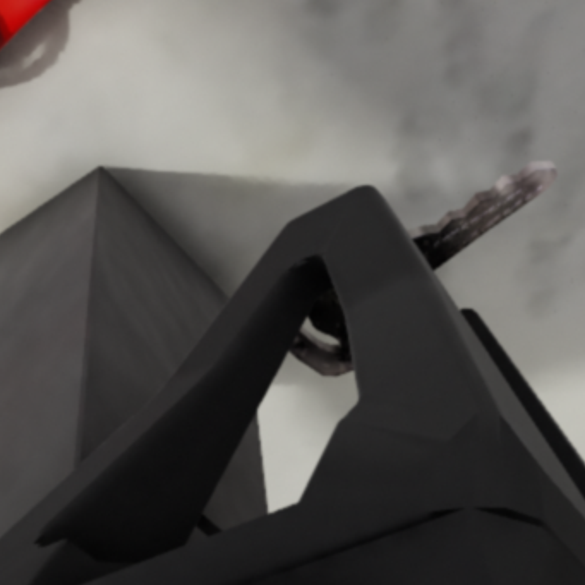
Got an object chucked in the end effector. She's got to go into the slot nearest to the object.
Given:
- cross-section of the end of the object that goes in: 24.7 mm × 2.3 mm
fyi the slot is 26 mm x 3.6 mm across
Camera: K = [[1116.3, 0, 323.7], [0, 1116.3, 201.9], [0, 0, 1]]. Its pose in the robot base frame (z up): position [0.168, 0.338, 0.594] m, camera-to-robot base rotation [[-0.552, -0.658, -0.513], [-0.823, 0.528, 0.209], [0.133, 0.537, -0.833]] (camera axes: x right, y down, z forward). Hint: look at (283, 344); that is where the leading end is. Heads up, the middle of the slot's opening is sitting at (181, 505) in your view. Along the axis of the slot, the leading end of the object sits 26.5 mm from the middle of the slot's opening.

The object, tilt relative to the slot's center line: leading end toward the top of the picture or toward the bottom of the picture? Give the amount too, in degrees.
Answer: down, 1°
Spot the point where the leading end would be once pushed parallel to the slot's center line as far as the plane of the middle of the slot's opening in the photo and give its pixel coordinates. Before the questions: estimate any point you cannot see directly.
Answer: (138, 433)
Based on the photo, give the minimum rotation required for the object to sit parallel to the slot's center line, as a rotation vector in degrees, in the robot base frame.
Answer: [-2, 0, -1]
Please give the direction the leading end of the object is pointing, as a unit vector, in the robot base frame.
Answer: [-0.01, 1.00, 0.03]
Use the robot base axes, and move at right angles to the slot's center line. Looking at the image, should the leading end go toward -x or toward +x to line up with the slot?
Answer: -x
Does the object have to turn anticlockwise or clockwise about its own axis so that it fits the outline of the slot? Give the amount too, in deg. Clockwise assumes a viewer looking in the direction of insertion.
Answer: clockwise, 1°
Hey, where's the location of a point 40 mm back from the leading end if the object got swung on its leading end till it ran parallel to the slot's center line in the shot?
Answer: (522, 197)
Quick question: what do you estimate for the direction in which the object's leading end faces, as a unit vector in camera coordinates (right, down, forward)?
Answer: [-0.81, 0.55, 0.19]
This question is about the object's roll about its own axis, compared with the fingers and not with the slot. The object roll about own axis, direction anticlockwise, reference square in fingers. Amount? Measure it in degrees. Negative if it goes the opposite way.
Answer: 2
